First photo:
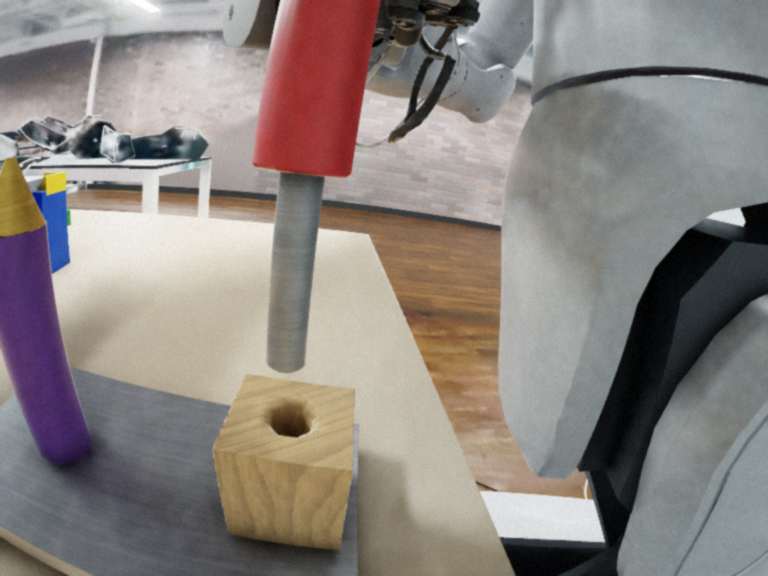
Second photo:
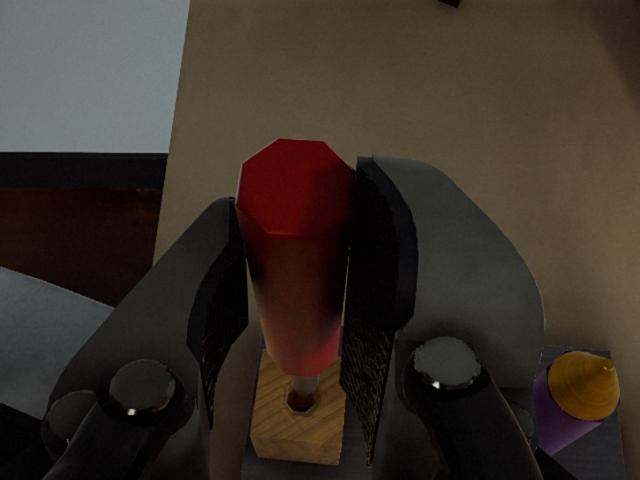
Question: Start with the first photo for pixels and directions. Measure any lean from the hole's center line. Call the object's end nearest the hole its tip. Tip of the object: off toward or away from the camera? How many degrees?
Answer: Toward, 3°
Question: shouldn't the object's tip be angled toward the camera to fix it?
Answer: no
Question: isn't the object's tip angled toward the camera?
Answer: yes
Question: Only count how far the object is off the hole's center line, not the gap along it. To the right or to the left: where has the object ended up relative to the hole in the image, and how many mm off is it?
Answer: To the left, 1.8 mm
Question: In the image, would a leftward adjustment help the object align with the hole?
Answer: No
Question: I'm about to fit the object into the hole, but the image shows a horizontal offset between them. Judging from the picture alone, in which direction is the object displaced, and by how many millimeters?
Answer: Left, 1.8 mm.
